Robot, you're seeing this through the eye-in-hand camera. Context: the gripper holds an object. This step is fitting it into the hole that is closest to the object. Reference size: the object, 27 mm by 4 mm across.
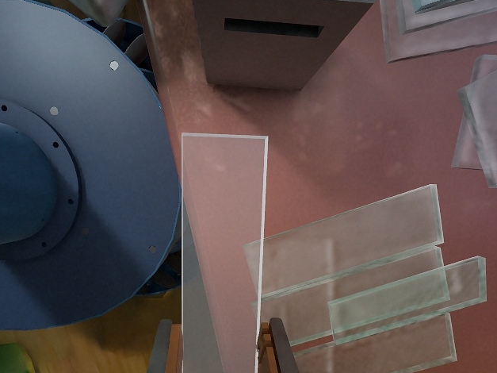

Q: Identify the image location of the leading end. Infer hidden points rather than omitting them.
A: (224, 135)
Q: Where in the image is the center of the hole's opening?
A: (272, 28)
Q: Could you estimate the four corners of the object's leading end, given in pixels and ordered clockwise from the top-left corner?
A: (181, 132), (268, 136), (265, 138), (182, 135)
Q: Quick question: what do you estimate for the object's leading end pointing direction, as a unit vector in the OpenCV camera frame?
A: [0.02, -0.99, -0.14]
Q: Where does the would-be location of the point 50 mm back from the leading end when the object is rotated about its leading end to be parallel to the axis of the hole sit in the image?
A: (213, 283)
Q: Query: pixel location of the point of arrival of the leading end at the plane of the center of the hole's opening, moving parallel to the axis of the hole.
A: (233, 25)
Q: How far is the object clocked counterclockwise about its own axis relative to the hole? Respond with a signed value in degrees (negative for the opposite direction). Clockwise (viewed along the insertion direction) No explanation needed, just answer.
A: -4.6
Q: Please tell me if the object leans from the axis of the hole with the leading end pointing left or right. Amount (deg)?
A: Left, 3.5°
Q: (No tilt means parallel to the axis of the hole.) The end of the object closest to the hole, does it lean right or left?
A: It leans left.
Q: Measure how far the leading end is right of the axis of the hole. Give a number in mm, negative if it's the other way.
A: -11.5
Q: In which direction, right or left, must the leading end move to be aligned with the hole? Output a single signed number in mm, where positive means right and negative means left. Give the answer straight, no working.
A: 11.5
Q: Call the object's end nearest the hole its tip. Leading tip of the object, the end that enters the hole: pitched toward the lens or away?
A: Away
